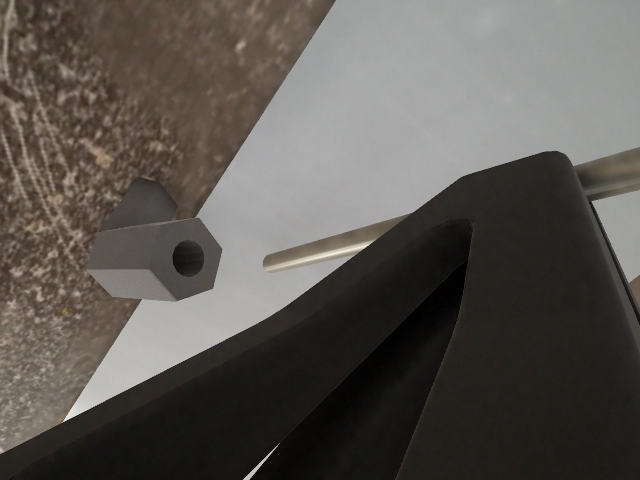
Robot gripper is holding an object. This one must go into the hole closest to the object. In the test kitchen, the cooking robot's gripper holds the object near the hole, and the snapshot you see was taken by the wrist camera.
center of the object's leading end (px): (269, 264)
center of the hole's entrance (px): (188, 258)
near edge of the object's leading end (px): (260, 264)
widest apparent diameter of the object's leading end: 20 px
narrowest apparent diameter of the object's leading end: 16 px
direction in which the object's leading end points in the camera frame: [-0.64, 0.18, 0.75]
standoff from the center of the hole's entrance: 26.6 mm
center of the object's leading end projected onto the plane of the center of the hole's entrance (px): (200, 265)
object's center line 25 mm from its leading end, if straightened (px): (357, 263)
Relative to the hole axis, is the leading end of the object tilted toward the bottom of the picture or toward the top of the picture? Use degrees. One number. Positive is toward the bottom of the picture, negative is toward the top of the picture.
8
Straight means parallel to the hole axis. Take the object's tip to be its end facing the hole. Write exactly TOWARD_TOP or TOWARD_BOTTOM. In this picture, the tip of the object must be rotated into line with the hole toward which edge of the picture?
TOWARD_TOP
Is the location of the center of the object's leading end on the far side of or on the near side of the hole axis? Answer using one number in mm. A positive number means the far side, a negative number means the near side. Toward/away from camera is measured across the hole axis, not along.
3.7
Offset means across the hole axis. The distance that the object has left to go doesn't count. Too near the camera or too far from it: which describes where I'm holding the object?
Too far from it.
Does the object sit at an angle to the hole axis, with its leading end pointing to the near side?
no
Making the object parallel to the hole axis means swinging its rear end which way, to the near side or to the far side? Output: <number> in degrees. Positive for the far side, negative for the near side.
11
